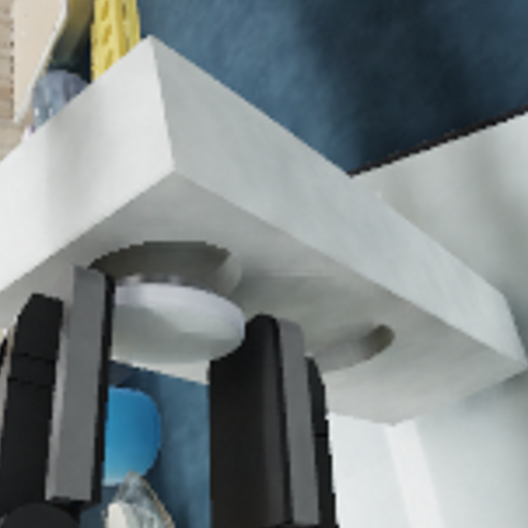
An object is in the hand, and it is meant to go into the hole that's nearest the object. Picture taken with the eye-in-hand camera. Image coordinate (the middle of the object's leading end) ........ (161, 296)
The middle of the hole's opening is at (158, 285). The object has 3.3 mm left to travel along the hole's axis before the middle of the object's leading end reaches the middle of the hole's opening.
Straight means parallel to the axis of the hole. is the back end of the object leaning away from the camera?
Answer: yes
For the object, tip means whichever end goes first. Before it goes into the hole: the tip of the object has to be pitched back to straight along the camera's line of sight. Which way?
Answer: Away from the lens
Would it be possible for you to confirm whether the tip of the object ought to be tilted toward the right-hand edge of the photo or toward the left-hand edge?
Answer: It ought to be tilted toward the left-hand edge.
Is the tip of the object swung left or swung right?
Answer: It's swung right.
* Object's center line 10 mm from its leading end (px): (157, 349)
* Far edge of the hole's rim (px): (163, 320)
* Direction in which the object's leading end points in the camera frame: [0.05, -0.86, 0.50]
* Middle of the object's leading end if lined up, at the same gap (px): (160, 300)
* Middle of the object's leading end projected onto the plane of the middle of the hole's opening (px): (158, 280)
